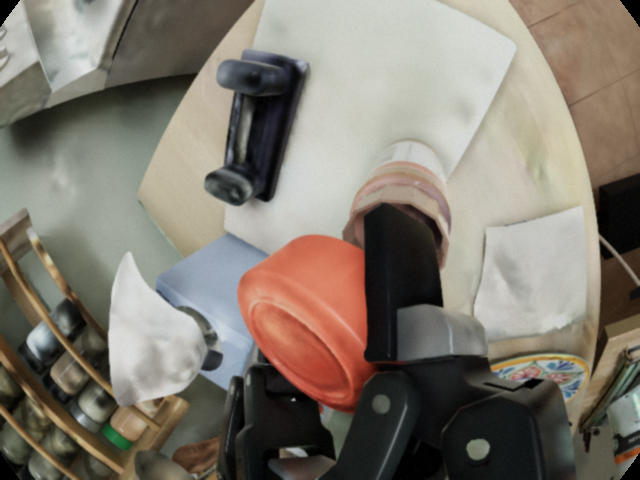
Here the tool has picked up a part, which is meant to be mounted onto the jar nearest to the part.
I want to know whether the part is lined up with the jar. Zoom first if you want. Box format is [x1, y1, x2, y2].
[220, 100, 500, 380]
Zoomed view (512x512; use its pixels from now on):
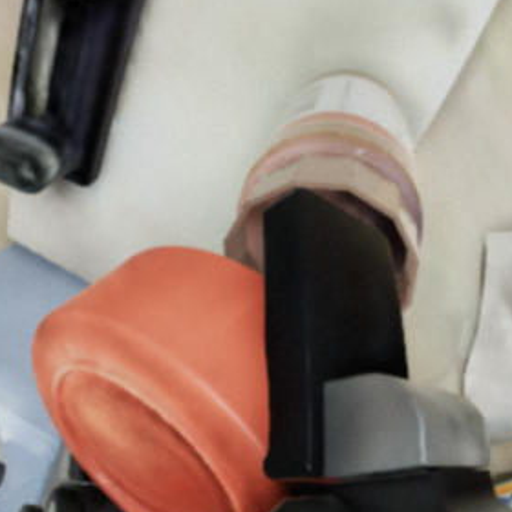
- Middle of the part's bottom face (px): (218, 390)
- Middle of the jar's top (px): (318, 272)
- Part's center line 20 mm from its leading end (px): (142, 465)
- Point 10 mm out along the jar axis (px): (312, 298)
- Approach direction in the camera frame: [0.35, -0.54, 0.77]
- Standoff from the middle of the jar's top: 43.7 mm
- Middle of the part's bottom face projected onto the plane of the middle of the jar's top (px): (272, 255)
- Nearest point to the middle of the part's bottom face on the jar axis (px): (281, 414)
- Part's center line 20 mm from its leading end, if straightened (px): (177, 485)
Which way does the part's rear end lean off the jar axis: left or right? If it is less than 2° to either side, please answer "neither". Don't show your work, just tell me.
Left
